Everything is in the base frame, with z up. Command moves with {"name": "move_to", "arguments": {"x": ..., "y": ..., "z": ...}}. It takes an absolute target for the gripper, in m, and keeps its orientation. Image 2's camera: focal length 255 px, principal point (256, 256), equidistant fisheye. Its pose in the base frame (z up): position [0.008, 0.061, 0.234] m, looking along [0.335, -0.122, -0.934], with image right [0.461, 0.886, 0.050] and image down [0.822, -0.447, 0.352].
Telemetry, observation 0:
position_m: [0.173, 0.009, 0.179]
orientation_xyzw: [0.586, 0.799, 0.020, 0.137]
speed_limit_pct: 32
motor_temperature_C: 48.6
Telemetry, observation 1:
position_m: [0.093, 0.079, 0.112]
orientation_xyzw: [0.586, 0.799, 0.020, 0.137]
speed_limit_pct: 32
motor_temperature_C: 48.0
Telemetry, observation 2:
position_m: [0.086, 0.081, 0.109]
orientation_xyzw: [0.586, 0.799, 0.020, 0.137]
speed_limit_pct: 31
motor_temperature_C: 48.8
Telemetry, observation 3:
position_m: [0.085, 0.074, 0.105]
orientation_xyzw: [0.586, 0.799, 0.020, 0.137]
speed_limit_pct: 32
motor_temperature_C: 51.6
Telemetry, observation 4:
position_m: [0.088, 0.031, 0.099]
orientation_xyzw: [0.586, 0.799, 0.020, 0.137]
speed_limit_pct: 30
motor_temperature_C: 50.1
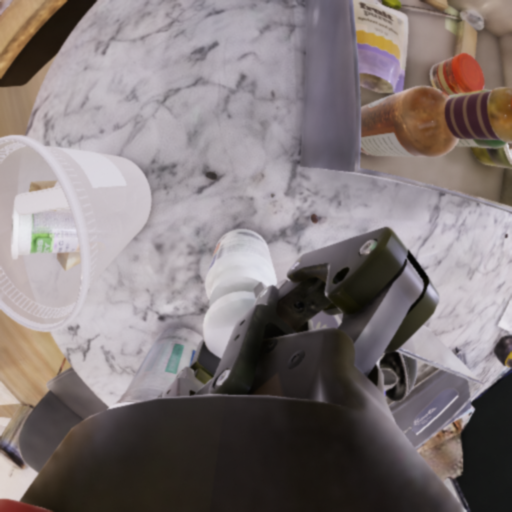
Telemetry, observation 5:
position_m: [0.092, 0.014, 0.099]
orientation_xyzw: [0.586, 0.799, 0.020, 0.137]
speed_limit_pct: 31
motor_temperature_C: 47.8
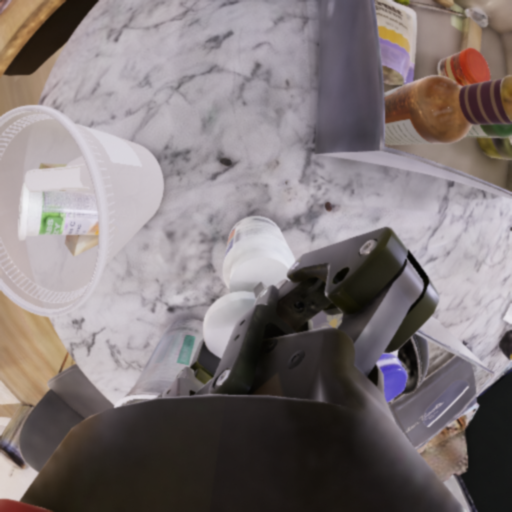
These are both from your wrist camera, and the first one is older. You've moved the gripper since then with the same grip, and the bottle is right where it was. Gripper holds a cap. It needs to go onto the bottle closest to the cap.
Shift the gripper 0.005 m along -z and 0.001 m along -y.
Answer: {"name": "move_to", "arguments": {"x": 0.092, "y": 0.013, "z": 0.094}}

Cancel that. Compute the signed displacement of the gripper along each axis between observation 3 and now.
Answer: [0.007, -0.060, -0.006]
